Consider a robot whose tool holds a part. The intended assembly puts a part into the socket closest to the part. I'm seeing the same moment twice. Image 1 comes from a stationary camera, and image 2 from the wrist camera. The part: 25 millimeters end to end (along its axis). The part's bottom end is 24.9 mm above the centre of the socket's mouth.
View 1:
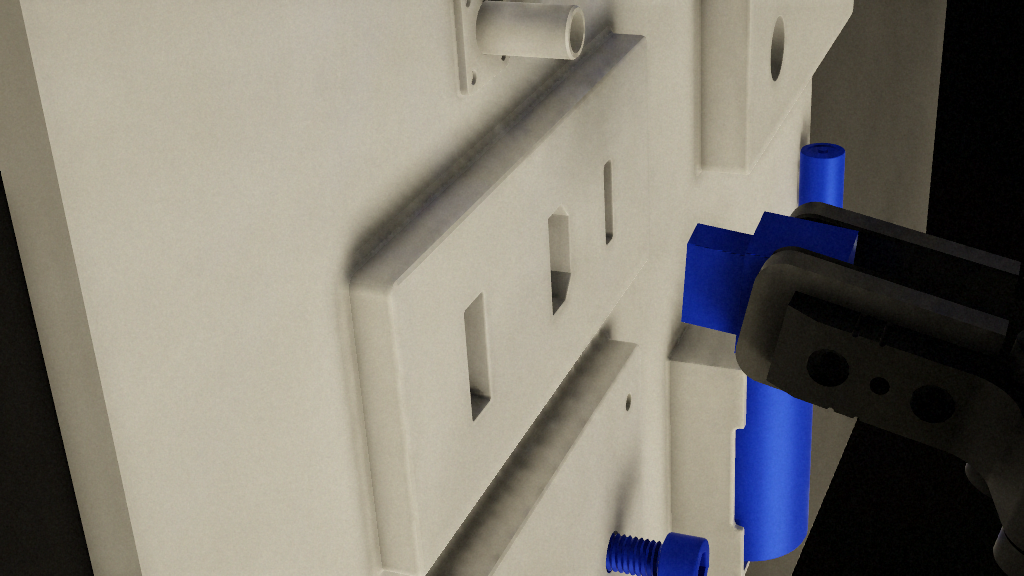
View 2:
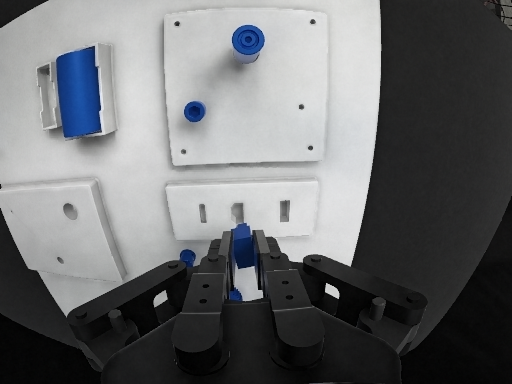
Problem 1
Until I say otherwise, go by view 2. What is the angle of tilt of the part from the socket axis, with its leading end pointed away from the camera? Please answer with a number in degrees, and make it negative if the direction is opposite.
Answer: 7
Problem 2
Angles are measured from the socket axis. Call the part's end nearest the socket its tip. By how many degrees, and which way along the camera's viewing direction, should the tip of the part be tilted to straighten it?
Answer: 7° toward the camera
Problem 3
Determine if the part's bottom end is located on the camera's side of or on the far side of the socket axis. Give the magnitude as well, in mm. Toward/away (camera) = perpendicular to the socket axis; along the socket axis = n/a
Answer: 2.4 mm to the far side
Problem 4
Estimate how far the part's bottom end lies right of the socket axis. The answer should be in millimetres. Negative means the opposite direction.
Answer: 4.4
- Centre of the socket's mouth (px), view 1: (561, 256)
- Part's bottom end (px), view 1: (691, 269)
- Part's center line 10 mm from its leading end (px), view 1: (749, 282)
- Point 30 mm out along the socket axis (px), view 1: (727, 275)
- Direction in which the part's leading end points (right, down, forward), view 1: [-0.93, -0.22, 0.30]
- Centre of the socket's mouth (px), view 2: (236, 213)
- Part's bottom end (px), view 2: (243, 234)
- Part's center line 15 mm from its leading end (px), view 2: (243, 245)
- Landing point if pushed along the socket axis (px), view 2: (242, 216)
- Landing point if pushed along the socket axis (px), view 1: (551, 253)
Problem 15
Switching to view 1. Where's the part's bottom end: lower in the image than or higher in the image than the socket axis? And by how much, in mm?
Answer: 0.3 mm higher
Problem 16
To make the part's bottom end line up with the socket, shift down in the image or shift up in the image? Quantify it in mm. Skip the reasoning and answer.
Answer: 0.3 mm down
